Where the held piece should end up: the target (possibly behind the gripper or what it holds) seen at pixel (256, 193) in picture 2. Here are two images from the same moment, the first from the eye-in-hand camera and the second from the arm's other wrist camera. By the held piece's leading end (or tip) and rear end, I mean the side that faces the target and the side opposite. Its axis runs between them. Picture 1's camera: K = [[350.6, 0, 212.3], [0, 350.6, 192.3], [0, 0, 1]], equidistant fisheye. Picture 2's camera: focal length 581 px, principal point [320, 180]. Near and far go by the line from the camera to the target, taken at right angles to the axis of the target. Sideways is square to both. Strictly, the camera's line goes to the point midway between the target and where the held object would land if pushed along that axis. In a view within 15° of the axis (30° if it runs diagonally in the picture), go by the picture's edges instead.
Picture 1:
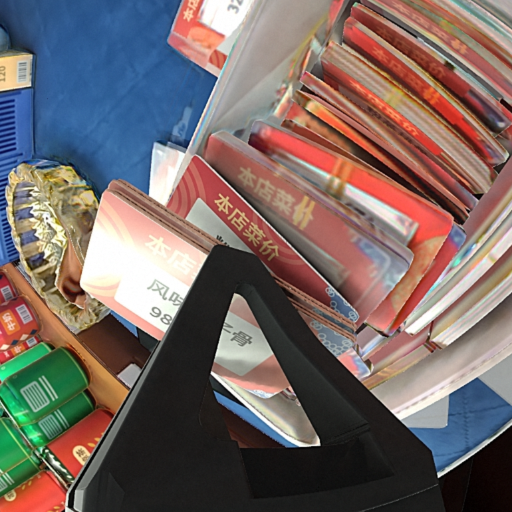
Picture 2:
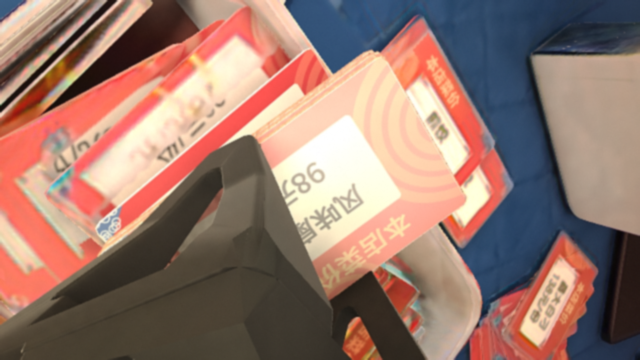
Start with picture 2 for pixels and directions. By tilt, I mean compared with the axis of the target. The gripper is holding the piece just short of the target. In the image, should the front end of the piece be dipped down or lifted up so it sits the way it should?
down
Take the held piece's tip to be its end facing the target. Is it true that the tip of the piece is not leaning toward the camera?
Yes
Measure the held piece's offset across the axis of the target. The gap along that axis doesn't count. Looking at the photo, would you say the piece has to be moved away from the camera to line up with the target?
No
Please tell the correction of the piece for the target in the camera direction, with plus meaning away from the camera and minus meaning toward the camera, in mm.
-0.8 mm
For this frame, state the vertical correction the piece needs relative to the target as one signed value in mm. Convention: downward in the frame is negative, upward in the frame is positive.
+1.0 mm
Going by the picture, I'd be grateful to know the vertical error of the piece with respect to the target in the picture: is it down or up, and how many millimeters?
Down, 1.0 mm
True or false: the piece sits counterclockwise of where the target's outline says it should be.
True.
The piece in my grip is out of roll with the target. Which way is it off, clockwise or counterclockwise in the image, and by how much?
Counterclockwise, by 2.4°.
